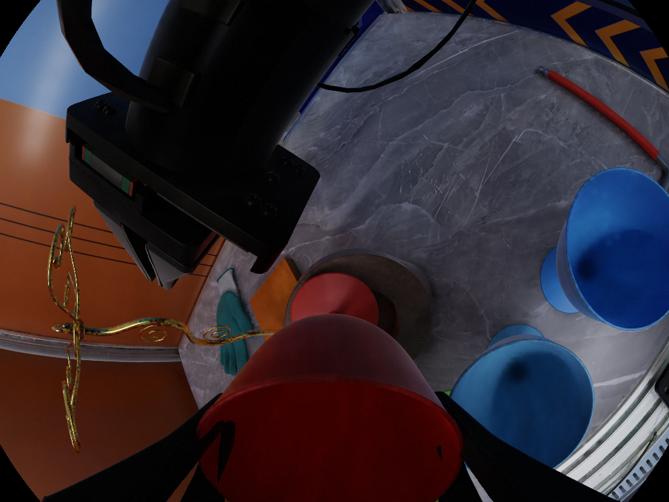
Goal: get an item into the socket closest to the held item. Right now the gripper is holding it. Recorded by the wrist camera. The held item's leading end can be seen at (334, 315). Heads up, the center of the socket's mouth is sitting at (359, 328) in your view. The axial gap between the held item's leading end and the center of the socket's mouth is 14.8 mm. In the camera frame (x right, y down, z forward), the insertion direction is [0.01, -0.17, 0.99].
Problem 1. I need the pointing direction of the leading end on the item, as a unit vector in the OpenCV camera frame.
[0.01, -0.08, 1.00]
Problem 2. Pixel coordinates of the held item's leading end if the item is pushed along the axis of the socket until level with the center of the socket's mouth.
(334, 308)
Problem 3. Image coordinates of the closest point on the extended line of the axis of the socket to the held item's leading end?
(360, 335)
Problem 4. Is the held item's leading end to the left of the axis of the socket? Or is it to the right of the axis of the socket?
Left
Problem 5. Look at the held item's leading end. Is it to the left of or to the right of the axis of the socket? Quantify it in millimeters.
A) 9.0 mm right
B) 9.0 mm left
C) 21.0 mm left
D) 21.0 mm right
C
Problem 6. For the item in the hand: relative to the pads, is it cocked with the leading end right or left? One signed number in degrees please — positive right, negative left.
+1
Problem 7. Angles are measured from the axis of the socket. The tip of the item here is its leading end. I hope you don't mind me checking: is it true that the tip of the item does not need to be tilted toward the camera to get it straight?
No
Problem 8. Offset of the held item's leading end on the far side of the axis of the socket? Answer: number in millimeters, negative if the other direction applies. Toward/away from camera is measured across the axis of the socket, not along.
-21.7
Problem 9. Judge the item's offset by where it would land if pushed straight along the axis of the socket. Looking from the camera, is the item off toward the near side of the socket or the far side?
Near side
